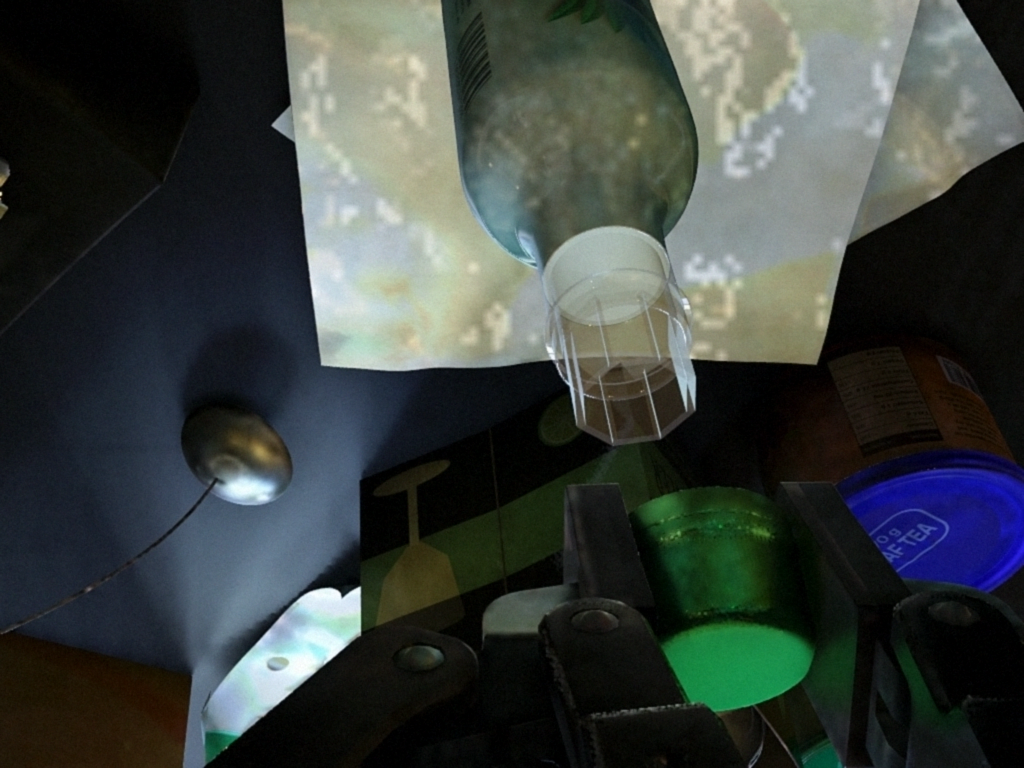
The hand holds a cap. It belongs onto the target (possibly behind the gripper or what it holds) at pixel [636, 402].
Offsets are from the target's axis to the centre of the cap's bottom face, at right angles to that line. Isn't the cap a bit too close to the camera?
Yes

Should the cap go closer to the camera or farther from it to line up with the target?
Farther

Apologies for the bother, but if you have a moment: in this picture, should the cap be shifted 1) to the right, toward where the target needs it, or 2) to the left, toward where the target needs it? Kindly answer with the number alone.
2

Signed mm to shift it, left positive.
4.0 mm

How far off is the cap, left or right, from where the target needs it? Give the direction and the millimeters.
4.0 mm right

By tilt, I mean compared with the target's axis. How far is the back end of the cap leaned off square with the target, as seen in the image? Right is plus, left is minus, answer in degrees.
-3°

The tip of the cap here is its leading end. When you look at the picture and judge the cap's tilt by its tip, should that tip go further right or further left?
The tip should go further left.

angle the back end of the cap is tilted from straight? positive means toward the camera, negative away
-3°

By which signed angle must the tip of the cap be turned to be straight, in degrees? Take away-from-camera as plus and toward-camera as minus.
+3°
